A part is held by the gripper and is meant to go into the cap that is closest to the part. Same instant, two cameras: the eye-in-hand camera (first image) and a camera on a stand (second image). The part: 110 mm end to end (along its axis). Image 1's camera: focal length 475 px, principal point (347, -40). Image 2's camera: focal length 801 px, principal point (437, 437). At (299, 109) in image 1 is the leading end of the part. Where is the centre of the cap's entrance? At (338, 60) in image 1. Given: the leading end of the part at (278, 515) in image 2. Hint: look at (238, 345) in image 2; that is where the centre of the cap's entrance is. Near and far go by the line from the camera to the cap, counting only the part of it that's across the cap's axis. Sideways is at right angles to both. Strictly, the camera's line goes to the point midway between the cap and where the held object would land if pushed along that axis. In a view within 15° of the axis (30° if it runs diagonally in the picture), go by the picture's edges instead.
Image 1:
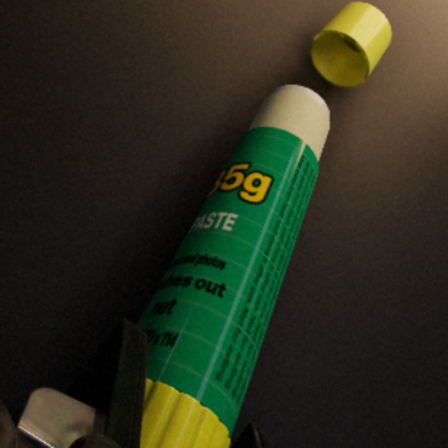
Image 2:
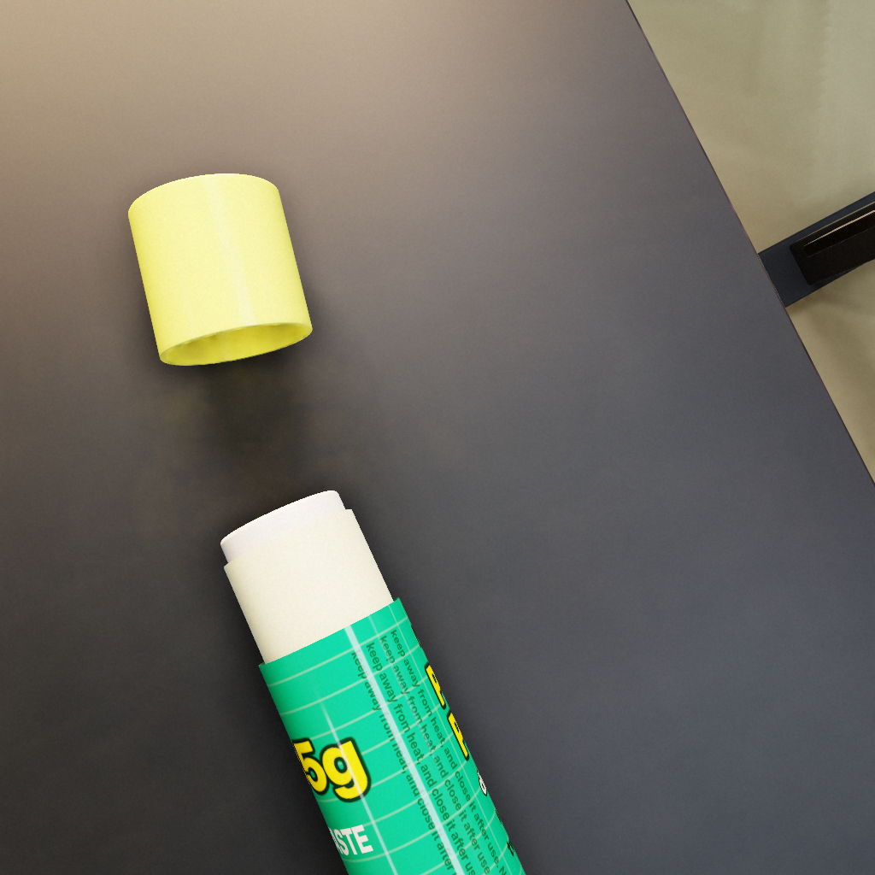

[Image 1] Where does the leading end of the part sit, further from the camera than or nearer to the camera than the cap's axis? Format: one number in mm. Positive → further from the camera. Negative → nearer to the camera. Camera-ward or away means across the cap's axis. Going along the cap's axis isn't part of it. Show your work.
Image 1: leading end at (299, 109), cap at (338, 60)
Image 2: leading end at (278, 515), cap at (238, 345)
Let g be the gap along the axis, d the offset away from image 1's camera, and s the offset to the right in image 1
s ≈ 0.1 mm
In image 1 it looks 24.0 mm out along the axis: 0.68 g + 0.73 d = 24.0
In image 2 it looks 34.2 mm out along the axis: 0.98 g + 0.2 d - 0.04 s = 34.2
Solving: g = 34.8 mm, d = 0.5 mm
=> 0.5
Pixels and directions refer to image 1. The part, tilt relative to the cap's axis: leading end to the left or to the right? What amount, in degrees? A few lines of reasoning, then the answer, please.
Leading end at (299, 109)
50 mm back along its center line: (247, 227)
If it were straight, that would be at (215, 213)
The difference has a component of 34.0 px to the right
At about 3.4 px/mm, that's 34.0 / 3.4 = 10.0 mm
Its tail end leans asin(10.0 / 50) = 12° that way, so its leading end points to the left
=> Left, 12 degrees
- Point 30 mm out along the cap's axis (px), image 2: (272, 491)
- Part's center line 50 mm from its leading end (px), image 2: (384, 753)
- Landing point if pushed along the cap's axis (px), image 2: (239, 345)
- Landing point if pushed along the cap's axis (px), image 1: (338, 60)
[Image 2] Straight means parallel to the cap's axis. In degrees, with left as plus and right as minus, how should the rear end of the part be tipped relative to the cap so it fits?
+10°
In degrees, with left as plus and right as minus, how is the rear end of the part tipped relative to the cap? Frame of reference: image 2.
-10°
